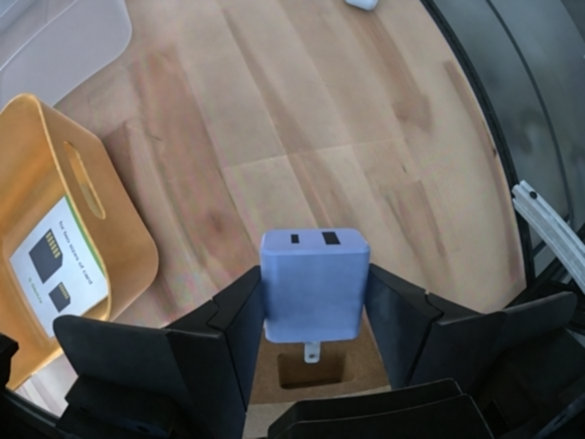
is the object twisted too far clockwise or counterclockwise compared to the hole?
clockwise
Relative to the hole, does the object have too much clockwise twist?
Yes.
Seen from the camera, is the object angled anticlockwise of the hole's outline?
No
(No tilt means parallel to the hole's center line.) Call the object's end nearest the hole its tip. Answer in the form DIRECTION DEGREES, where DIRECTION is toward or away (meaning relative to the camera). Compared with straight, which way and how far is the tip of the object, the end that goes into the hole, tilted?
toward 6.8
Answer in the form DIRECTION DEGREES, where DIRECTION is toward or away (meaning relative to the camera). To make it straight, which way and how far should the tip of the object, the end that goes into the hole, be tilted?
away 6.8
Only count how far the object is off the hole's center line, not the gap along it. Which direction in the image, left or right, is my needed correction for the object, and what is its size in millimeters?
Right, 2.6 mm
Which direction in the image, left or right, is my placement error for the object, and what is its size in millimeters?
Left, 2.6 mm
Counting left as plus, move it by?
-2.6 mm
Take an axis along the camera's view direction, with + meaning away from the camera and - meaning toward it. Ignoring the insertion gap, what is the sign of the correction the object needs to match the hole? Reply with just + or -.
+
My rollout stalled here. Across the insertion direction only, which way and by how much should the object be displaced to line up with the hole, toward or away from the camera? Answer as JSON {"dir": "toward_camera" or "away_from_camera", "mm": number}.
{"dir": "away_from_camera", "mm": 5.7}
